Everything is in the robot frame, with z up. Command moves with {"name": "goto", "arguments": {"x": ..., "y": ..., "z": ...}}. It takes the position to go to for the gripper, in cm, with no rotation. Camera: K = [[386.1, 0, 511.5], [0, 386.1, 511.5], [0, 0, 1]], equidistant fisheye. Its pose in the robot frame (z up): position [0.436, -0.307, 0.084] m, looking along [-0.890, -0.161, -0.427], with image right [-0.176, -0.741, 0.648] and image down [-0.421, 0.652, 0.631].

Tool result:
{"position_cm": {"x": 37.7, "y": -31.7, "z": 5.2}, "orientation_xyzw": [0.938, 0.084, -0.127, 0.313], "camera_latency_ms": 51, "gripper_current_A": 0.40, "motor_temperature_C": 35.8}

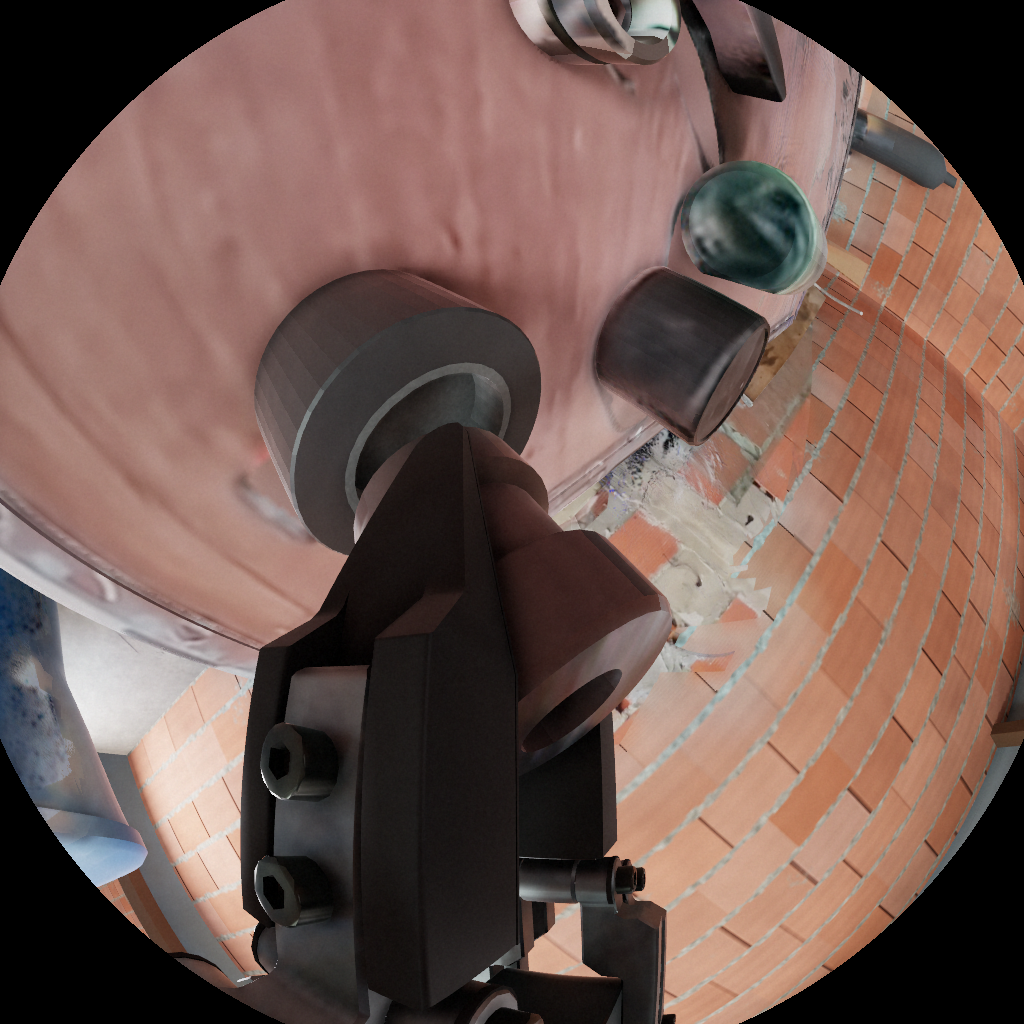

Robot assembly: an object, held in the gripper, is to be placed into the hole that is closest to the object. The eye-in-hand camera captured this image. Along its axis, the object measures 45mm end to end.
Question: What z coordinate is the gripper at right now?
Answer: 5.2
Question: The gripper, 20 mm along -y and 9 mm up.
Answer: {"name": "goto", "arguments": {"x": 37.7, "y": -33.7, "z": 6.1}}
